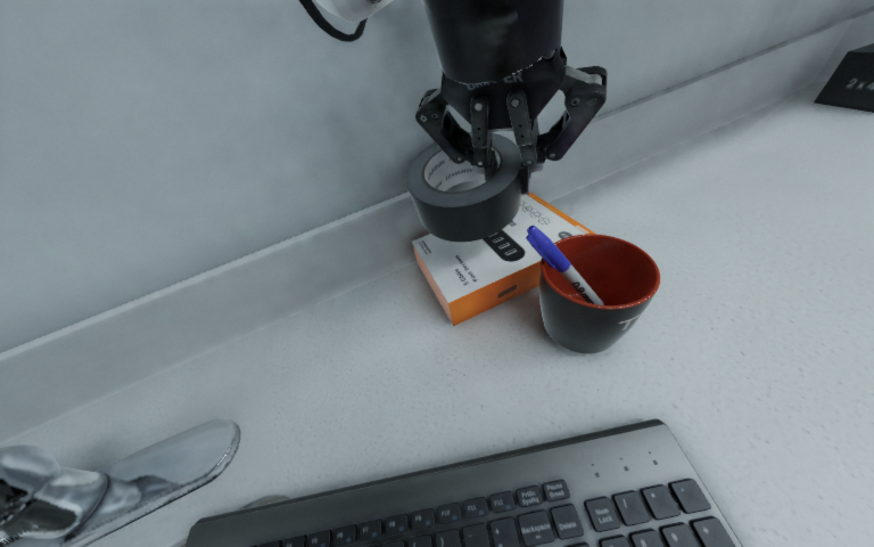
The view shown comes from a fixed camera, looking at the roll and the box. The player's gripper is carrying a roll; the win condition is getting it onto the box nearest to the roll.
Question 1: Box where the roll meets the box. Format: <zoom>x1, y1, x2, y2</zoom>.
<zoom>310, 0, 690, 380</zoom>
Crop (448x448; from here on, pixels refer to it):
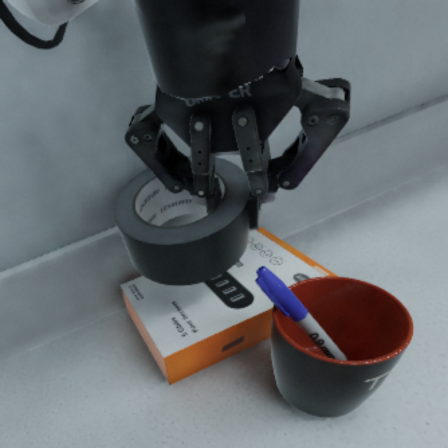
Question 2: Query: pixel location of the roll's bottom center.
[186, 239]
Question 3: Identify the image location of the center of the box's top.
[220, 281]
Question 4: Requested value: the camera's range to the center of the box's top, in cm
35.7 cm
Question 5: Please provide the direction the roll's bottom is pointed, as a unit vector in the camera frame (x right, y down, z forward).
[0.23, 0.54, 0.81]
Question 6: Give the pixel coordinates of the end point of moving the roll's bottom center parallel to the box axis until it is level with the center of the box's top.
[192, 282]
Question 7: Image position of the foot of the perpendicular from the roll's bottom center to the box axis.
[218, 237]
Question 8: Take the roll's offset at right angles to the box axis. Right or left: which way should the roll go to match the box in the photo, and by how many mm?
Right, 29.9 mm
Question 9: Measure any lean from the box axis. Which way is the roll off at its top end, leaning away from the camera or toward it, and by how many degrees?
Toward the camera, 11°
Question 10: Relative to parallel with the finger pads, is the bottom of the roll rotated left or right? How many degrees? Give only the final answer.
2 degrees left
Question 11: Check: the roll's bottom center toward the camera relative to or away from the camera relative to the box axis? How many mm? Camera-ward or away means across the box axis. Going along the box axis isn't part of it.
Hard to tell from this view: probably between 0.0 mm and 10.0 mm away. A closer look or another angle would help.
